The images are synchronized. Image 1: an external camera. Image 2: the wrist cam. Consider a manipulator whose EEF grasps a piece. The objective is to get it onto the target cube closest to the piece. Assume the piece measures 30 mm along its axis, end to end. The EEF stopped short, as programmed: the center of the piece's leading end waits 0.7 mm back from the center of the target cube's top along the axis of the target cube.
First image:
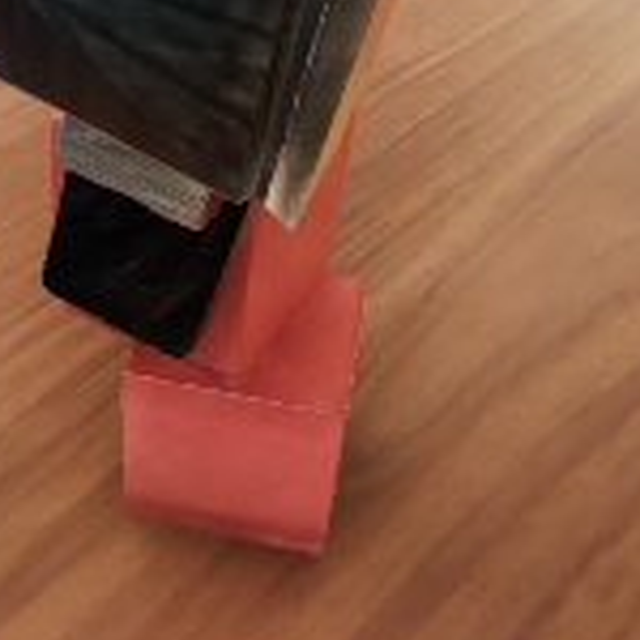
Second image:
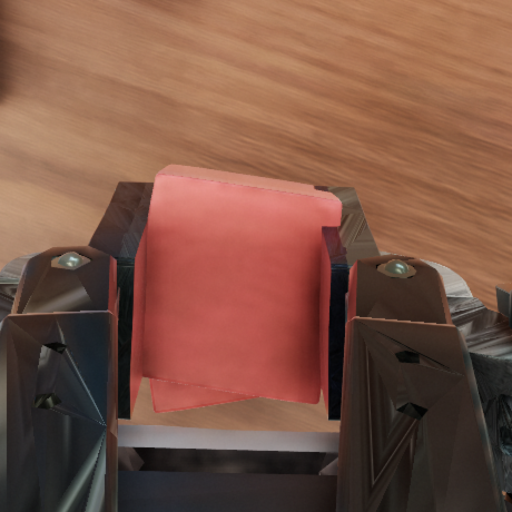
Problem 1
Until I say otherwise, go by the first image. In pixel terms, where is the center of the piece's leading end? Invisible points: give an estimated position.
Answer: (194, 289)
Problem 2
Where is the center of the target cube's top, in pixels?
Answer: (251, 321)
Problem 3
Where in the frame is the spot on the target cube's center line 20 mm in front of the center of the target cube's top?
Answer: (264, 202)
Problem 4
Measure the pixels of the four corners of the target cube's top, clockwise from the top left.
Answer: (171, 243), (369, 276), (349, 416), (119, 372)
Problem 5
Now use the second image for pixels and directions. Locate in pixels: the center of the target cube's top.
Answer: (221, 312)
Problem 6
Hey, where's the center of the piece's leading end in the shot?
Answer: (235, 256)
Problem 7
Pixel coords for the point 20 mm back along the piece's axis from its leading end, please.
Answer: (235, 276)
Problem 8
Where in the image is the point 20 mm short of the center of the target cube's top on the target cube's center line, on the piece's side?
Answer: (217, 337)
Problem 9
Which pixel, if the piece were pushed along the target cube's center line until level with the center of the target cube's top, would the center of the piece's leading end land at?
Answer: (235, 255)
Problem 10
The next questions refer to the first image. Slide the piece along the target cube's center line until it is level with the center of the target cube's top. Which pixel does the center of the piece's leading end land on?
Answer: (194, 292)
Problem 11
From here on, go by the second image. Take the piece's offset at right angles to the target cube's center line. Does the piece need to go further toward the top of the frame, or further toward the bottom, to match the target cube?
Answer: Further toward the bottom
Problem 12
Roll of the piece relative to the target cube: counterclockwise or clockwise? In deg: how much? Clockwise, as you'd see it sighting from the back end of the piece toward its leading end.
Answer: Clockwise, 17.5°
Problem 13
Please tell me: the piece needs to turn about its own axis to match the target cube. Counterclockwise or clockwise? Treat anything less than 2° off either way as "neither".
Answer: Counterclockwise
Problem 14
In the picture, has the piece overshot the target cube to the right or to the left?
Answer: It has overshot to the right.
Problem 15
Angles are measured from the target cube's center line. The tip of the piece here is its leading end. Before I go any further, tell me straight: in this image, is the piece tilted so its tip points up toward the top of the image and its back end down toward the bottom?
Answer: Yes
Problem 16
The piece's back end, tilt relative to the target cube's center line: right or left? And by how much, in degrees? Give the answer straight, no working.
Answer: Right, 0.7°
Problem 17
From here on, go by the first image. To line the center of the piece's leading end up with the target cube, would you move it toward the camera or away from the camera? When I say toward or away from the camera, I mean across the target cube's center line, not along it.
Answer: Toward
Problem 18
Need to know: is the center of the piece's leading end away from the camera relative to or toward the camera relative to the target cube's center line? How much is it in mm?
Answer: Away, 5.3 mm
